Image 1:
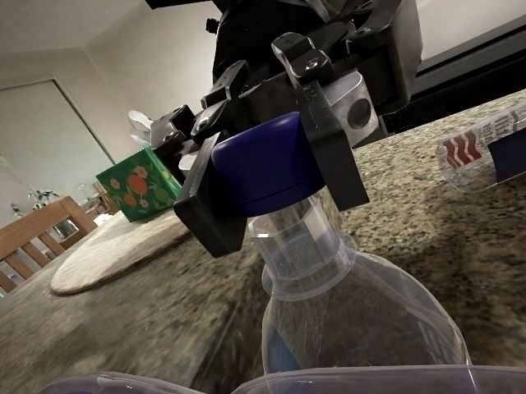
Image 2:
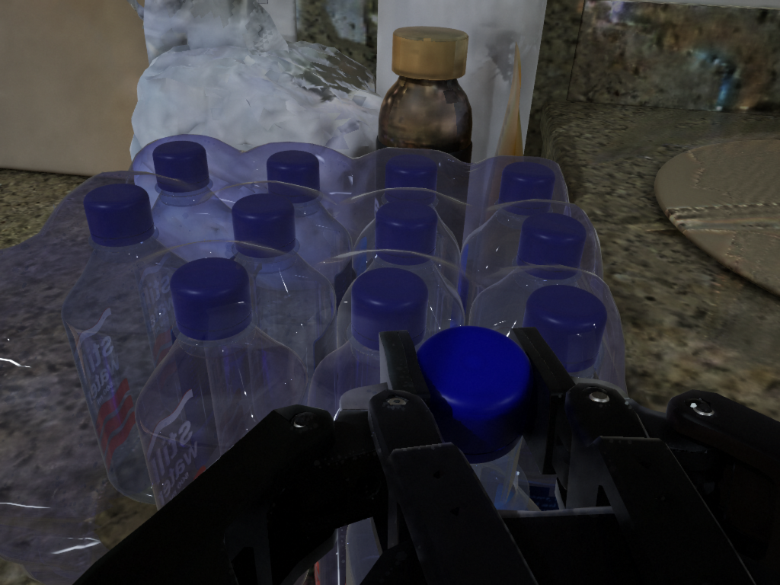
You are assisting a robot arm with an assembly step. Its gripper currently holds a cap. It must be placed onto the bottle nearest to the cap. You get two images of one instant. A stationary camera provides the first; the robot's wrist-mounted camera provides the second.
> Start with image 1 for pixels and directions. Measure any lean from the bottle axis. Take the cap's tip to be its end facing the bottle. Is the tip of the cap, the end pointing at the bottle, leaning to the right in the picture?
No
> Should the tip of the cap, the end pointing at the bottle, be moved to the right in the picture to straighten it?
Yes
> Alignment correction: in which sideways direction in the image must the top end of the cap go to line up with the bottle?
Left
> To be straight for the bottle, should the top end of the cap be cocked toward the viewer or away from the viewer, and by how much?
Toward the viewer, 7.5°
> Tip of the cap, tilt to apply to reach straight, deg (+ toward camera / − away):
-7.5°
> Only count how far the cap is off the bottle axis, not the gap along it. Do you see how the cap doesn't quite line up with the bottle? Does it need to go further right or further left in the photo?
It needs to go further left.
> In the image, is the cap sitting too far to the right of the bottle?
Yes
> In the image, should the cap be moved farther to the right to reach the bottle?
No
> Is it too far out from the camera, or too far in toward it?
Too far in toward the camera, 1.5 mm.
